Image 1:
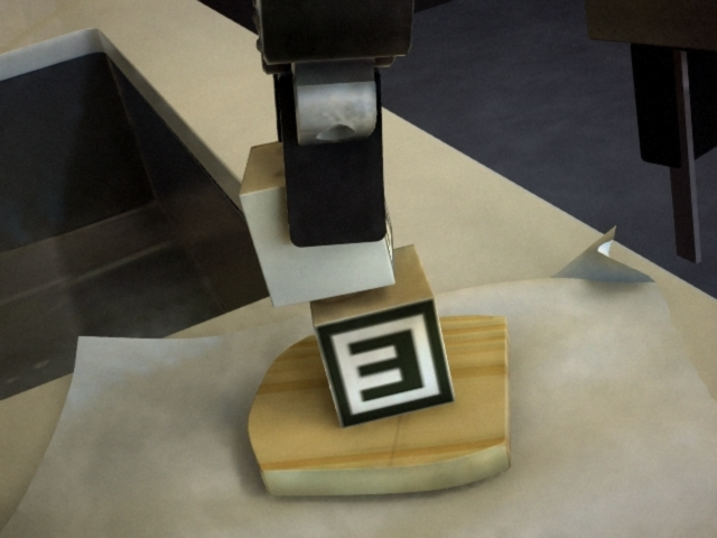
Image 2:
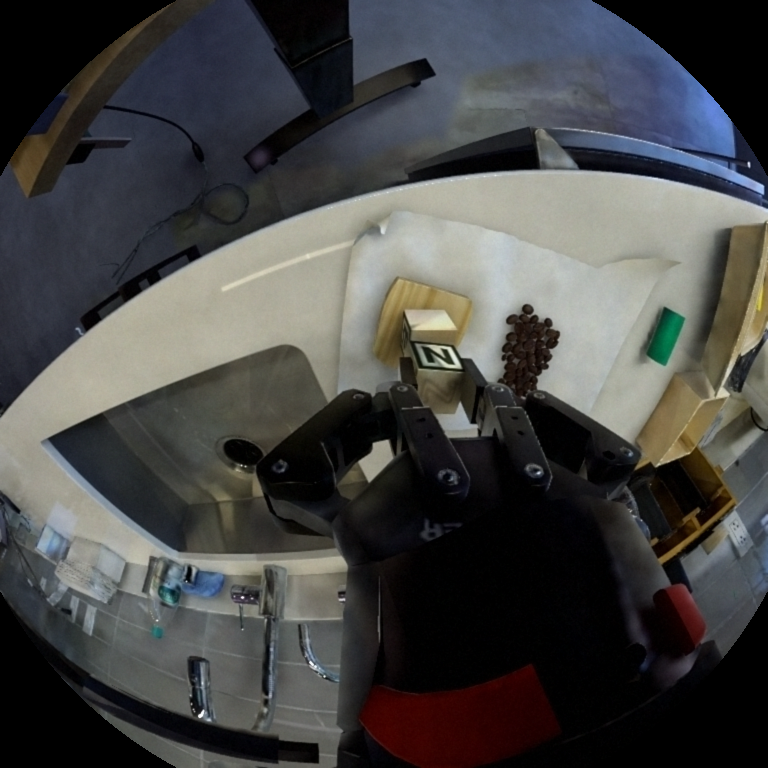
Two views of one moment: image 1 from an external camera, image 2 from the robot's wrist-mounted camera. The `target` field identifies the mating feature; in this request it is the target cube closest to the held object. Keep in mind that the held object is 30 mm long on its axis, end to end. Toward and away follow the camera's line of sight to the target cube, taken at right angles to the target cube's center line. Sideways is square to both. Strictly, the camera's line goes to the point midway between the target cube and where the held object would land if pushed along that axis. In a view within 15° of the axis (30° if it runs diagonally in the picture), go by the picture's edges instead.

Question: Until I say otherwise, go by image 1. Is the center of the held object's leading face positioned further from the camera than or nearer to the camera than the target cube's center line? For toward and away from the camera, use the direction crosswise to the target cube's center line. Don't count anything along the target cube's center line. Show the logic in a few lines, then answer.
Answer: Image 1: leading end at (335, 267), target cube at (366, 282)
Image 2: leading end at (426, 362), target cube at (431, 350)
Let g be the gap along the axis, d the offset away from image 1's camera, and s the offset to the right in image 1
s ≈ -6.4 mm
In image 1 it looks 5.2 mm out along the axis: 0.88 g + 0.48 d + 0.01 s = 5.2
In image 2 it looks -6.2 mm across the axis (right is positive): -0.9 d + 0.44 s = -6.2
Solving: g = 3.9 mm, d = 3.8 mm
Answer: further
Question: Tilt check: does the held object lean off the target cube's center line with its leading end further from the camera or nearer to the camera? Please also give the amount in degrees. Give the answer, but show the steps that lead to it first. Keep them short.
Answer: Leading end at (335, 267)
10 mm back along its center line: (326, 232)
If it were straight, that would be at (326, 232)
The difference has a component of 0.0 px nearer to the camera
At about 1.75 px/mm, that's 0.0 / 1.75 = 0.0 mm
Its rear end leans asin(0.0 / 10) = 0° that way
Answer: 0°
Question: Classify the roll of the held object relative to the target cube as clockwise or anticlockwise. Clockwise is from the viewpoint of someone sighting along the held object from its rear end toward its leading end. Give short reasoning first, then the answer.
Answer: Across its leading end, its midline runs from (277, 279) to (394, 255)
Matched to the target cube, that would run from (277, 282) to (393, 252)
So it's rolled about 6° clockwise
Answer: clockwise
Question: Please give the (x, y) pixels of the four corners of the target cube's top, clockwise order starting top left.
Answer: (304, 269), (414, 242), (435, 296), (311, 326)
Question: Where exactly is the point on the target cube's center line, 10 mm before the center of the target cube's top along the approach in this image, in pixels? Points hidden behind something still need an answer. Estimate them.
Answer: (357, 246)
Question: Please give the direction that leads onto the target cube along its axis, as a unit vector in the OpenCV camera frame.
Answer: [0.21, 0.86, 0.46]
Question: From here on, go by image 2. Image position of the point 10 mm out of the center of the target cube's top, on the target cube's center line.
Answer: (435, 359)
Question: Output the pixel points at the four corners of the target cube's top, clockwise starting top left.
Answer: (410, 329), (458, 329), (450, 369), (406, 370)
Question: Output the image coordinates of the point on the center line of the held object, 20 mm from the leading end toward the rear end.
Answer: (433, 382)
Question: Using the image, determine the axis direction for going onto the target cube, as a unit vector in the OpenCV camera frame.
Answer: [-0.09, -0.60, 0.80]
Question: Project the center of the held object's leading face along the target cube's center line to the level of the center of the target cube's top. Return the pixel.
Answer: (424, 359)
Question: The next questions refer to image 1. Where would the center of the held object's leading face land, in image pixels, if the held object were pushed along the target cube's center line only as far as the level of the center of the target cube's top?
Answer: (339, 281)
